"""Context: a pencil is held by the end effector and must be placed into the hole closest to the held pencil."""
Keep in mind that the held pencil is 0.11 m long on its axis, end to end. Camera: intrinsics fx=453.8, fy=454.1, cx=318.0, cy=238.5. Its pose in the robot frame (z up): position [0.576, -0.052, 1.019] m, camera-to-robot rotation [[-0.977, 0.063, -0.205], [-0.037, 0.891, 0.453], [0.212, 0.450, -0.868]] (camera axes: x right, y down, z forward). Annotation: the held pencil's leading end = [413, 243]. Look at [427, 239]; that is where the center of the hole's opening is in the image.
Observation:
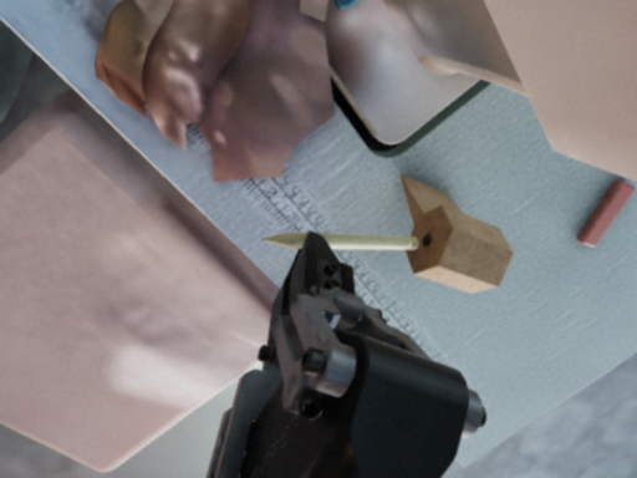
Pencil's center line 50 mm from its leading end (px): [357, 241]
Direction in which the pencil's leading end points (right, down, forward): [0.72, 0.02, 0.70]
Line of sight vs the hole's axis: 56°
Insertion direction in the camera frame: [0.88, 0.29, 0.37]
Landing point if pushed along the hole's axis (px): [424, 247]
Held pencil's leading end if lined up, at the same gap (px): [416, 235]

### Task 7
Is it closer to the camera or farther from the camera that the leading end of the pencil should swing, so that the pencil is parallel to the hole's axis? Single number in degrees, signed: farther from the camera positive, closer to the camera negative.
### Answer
-25

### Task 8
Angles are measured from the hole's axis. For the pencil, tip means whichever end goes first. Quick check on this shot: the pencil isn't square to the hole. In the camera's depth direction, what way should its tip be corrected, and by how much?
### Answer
Toward the camera, 25°

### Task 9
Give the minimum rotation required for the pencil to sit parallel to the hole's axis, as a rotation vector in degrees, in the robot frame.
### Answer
[10, 24, -3]

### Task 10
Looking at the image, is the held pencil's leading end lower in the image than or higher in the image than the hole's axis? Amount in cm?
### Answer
Lower, 0.47 cm

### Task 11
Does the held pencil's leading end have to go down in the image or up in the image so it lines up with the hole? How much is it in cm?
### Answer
Up, 0.47 cm

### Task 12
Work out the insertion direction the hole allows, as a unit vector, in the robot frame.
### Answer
[-0.92, 0.40, 0.00]

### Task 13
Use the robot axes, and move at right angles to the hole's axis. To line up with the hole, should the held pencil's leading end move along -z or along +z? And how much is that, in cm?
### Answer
-z, 0.16 cm

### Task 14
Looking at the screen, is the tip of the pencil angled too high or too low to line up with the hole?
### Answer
Too high

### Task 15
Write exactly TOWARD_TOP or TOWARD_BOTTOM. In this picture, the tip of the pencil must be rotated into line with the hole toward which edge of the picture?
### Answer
TOWARD_BOTTOM
